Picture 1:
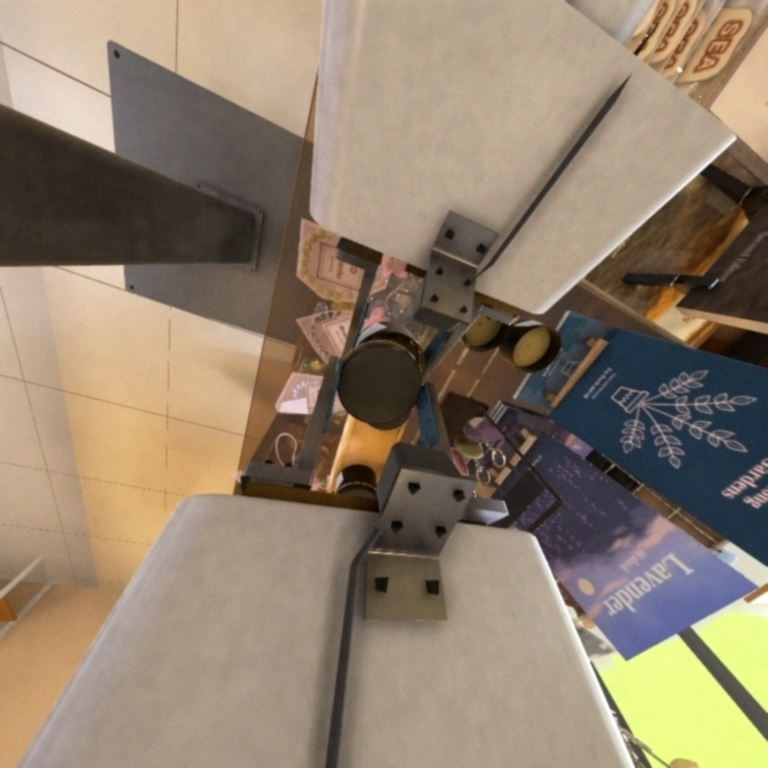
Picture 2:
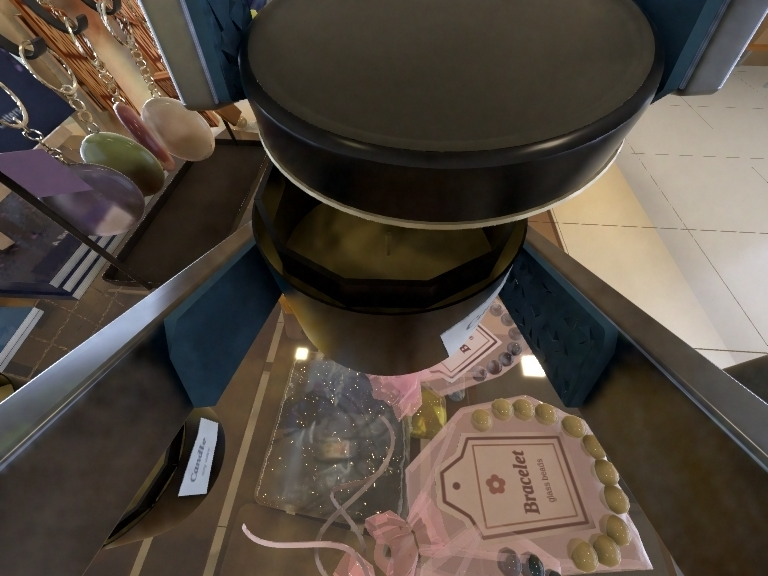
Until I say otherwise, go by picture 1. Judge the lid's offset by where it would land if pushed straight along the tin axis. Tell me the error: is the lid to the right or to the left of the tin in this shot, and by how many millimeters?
To the left, 10.2 millimeters
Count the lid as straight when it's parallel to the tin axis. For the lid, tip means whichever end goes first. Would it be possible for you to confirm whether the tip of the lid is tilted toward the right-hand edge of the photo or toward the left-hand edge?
It is tilted toward the left-hand edge.
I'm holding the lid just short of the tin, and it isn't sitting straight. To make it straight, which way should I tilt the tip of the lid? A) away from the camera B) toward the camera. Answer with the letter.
B
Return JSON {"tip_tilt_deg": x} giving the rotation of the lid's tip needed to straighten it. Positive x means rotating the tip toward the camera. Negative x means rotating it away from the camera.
{"tip_tilt_deg": 5}
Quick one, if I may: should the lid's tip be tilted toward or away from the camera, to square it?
Toward
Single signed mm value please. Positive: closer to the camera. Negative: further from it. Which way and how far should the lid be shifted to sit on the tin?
1.8
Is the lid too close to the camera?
No.
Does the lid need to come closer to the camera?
Yes.
